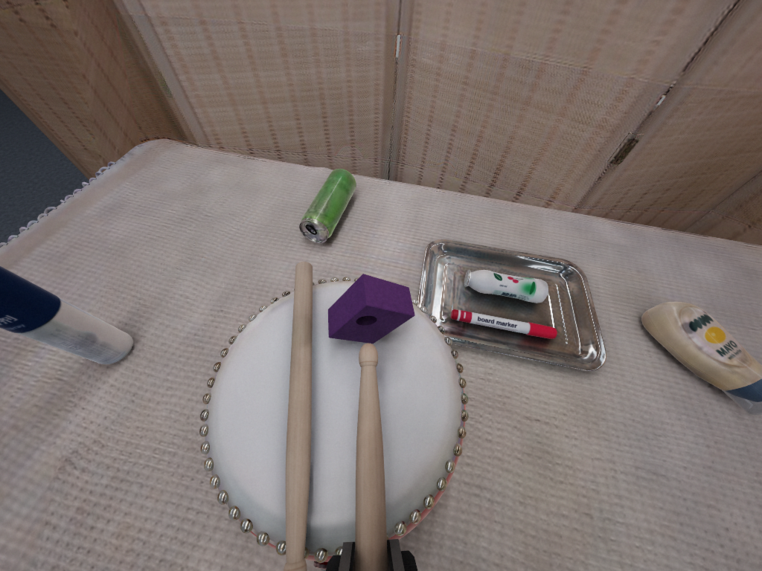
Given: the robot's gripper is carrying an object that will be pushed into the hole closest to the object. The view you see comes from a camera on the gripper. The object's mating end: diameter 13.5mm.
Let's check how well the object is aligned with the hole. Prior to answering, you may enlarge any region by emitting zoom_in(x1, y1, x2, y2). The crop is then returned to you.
zoom_in(320, 310, 440, 430)
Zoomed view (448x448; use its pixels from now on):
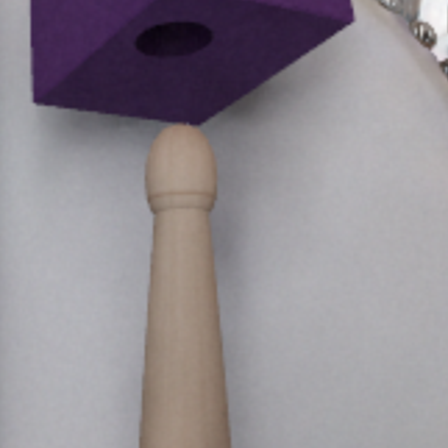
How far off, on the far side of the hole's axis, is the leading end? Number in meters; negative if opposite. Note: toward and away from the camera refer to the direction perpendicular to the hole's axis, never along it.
0.0025
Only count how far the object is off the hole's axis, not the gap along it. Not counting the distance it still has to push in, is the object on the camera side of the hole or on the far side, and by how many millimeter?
On the far side, 2.5 mm.
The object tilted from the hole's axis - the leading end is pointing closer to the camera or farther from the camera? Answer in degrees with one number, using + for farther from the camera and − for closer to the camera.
-6
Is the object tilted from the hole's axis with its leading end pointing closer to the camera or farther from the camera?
closer
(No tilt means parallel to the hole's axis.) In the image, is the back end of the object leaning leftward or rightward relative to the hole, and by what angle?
Leftward, 5°
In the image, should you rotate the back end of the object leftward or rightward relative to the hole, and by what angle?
Rightward, 5°
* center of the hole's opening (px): (174, 40)
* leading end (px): (180, 124)
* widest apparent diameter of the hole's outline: 79 px
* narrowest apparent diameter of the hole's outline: 35 px
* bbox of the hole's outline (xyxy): [134, 21, 213, 57]
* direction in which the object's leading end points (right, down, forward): [-0.04, -0.89, 0.45]
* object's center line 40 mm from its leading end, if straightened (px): (204, 347)
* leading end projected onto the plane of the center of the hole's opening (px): (172, 45)
